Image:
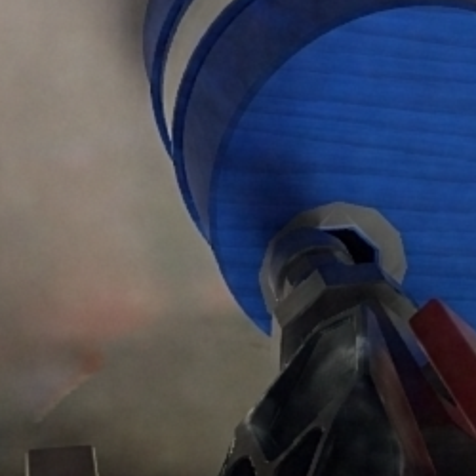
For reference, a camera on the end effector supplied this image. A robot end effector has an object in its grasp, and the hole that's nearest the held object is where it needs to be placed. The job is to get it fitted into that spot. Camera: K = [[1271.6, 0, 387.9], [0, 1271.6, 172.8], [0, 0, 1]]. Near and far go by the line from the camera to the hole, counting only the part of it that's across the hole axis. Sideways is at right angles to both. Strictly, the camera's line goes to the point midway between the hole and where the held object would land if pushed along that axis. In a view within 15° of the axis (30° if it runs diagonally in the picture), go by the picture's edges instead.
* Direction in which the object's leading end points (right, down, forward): [-0.33, -0.44, 0.84]
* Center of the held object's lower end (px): [301, 255]
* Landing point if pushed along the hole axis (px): [298, 248]
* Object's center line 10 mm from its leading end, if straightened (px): [317, 285]
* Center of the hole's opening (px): [333, 272]
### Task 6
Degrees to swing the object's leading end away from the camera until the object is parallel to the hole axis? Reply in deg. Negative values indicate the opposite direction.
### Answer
+6
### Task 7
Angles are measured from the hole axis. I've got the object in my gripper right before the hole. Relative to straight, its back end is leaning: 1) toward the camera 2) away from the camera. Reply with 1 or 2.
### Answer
2
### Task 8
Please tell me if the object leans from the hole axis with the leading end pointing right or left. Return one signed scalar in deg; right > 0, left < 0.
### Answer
-1
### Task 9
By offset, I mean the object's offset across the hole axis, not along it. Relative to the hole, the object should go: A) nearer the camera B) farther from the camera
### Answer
B
